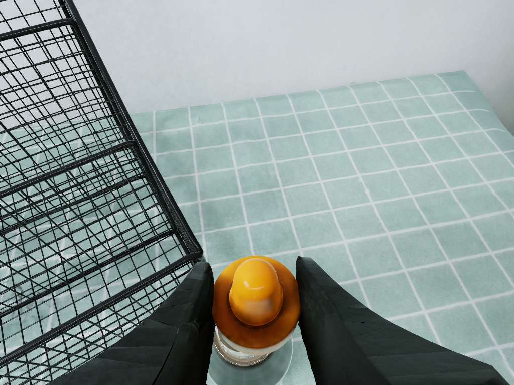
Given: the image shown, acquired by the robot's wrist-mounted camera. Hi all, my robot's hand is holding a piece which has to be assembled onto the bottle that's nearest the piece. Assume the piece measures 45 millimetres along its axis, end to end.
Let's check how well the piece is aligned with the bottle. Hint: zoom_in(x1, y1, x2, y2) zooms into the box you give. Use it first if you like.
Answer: zoom_in(190, 245, 330, 385)
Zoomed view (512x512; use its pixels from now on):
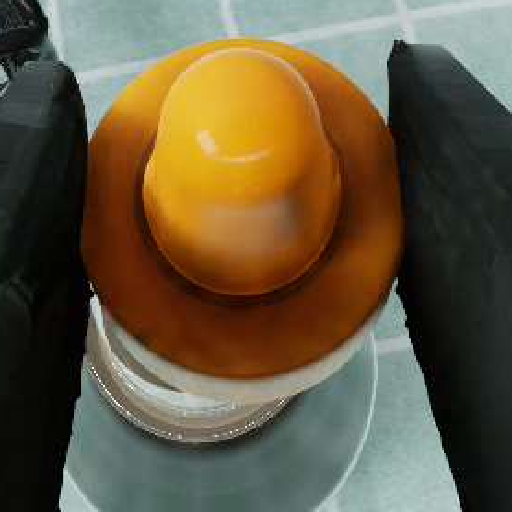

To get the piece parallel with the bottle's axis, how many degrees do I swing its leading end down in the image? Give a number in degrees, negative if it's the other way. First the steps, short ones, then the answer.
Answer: Leading end at (243, 232)
30 mm back along its center line: (241, 160)
If it were straight, that would be at (244, 141)
The difference has a component of 18.6 px down in the image
At about 12.39 px/mm, that's 18.6 / 12.39 = 1.5 mm
Its rear end leans asin(1.5 / 30) = 3° that way, so its leading end points up in the image
=> 3

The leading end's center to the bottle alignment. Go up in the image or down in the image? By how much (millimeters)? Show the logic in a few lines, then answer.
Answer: Leading end at (243, 232), bottle at (200, 296)
Gap along the axis ≈ 34.2 mm
Pushed straight on, it lands at (242, 297)
Its miss has a component of 0.4 px down in the image
Scale that way ≈ 8.36 px/mm
Offset = 0.4 / 8.36 = 0.0 mm
=> 0.0 mm

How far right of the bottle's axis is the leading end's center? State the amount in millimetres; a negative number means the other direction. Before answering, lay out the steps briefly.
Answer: Leading end at (243, 232), bottle at (200, 296)
Gap along the axis ≈ 34.2 mm
Pushed straight on, it lands at (242, 297)
Its miss has a component of 42.1 px right
Scale that way ≈ 7.83 px/mm
Offset = 42.1 / 7.83 = 5.4 mm
=> 5.4
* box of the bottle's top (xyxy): [98, 194, 301, 410]
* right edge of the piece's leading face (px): (396, 232)
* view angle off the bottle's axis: 11 deg
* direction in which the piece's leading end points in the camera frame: [0.00, 0.51, 0.86]
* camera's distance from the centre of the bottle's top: 15.8 cm
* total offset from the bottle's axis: 5.4 mm
